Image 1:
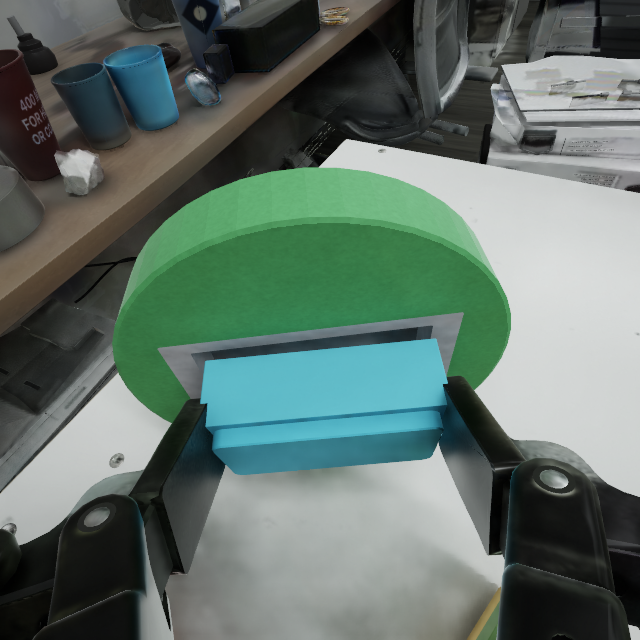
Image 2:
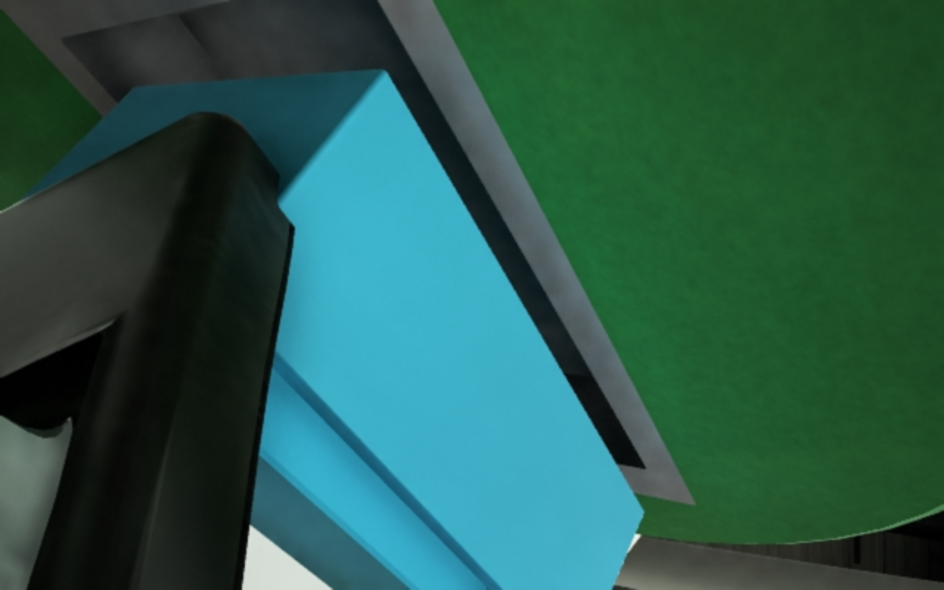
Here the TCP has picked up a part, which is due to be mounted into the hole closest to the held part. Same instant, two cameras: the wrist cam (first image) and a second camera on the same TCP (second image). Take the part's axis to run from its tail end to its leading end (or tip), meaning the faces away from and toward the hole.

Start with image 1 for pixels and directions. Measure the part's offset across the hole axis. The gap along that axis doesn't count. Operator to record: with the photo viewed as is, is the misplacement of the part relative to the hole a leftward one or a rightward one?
Rightward
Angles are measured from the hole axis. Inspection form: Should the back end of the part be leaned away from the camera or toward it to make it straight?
The back end should be leaned 5° toward the camera.
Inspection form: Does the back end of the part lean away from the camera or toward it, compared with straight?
The back end leans 5° away from the camera.
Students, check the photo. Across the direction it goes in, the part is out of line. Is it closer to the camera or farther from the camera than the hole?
Closer
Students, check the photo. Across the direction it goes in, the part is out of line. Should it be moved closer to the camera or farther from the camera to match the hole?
Farther
